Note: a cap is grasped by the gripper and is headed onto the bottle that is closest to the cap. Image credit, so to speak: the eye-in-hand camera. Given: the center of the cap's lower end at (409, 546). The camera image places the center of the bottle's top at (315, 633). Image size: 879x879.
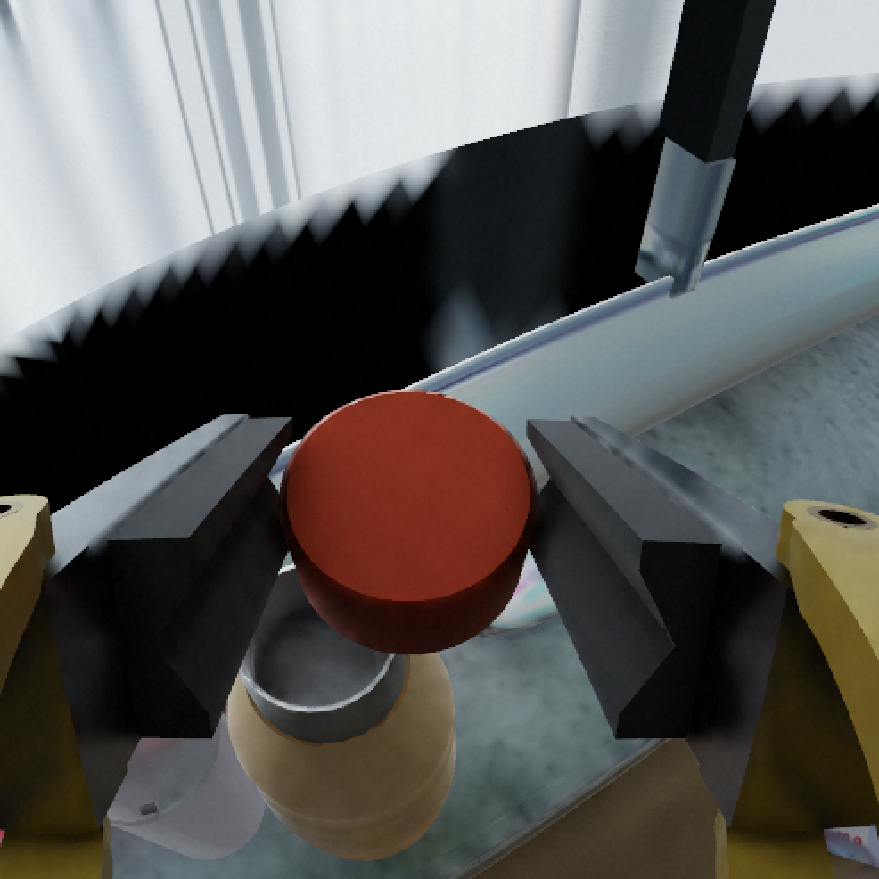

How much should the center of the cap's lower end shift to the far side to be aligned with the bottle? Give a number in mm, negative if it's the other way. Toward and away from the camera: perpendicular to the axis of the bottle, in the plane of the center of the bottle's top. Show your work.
Leading end at (409, 546), bottle at (315, 633)
Gap along the axis ≈ 27.8 mm
Pushed straight on, it lands at (412, 616)
Its miss has a component of 0.6 px to the far side
Scale that way ≈ 4.37 px/mm
Offset = 0.6 / 4.37 = 0.1 mm
Answer: -0.1
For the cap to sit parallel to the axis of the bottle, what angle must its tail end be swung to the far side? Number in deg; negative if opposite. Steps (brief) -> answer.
Leading end at (409, 546)
20 mm back along its center line: (408, 488)
If it were straight, that would be at (406, 478)
The difference has a component of 9.9 px to the near side
At about 5.31 px/mm, that's 9.9 / 5.31 = 1.9 mm
Its tail end leans asin(1.9 / 20) = 5° that way, so its leading end points to the far side
Answer: +5
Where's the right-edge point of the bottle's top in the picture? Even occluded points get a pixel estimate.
(402, 619)
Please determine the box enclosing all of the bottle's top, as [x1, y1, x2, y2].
[230, 558, 402, 716]
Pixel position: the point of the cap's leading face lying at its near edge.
(430, 653)
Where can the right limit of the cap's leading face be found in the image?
(520, 528)
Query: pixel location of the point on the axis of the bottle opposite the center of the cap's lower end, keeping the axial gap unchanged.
(295, 566)
